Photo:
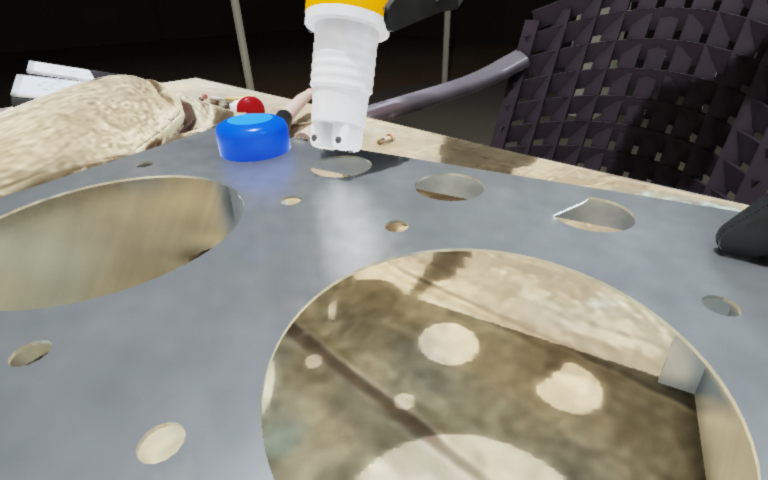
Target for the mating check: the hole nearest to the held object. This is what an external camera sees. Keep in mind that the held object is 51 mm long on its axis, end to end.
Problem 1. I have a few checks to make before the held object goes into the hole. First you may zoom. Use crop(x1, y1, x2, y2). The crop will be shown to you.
crop(200, 0, 480, 280)
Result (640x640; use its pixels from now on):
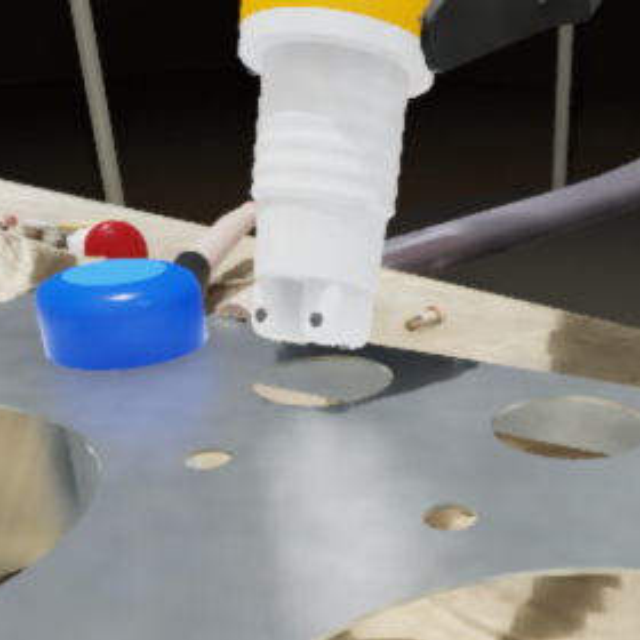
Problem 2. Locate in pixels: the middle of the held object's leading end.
(309, 344)
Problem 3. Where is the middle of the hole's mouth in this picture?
(322, 379)
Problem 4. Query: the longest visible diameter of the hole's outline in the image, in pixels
140 px
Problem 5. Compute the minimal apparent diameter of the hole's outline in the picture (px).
49 px
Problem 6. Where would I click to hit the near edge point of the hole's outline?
(325, 405)
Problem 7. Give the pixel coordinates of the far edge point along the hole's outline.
(320, 355)
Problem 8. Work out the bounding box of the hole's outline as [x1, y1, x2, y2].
[252, 355, 392, 405]
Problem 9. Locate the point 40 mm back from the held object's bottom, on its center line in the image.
(338, 52)
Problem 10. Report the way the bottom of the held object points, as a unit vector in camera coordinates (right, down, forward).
[-0.12, 0.98, 0.16]
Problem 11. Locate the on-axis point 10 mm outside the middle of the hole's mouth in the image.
(317, 315)
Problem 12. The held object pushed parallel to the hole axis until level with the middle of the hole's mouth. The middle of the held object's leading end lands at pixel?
(313, 394)
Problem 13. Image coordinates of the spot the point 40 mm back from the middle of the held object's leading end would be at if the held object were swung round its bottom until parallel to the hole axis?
(282, 32)
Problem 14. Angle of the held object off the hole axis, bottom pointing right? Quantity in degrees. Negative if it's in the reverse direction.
-10.6
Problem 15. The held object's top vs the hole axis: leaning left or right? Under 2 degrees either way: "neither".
right
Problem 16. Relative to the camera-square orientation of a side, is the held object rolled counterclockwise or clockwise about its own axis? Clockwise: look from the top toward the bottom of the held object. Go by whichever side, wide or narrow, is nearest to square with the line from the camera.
clockwise
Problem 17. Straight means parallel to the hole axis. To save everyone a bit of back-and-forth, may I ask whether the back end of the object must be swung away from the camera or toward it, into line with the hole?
Toward
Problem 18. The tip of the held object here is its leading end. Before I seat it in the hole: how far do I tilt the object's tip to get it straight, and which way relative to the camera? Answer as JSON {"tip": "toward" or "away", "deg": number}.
{"tip": "away", "deg": 20.4}
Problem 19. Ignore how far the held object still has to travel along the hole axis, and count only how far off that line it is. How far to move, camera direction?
6.2 mm away from the camera.
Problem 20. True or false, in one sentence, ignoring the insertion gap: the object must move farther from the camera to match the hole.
True, it must move farther from the camera.
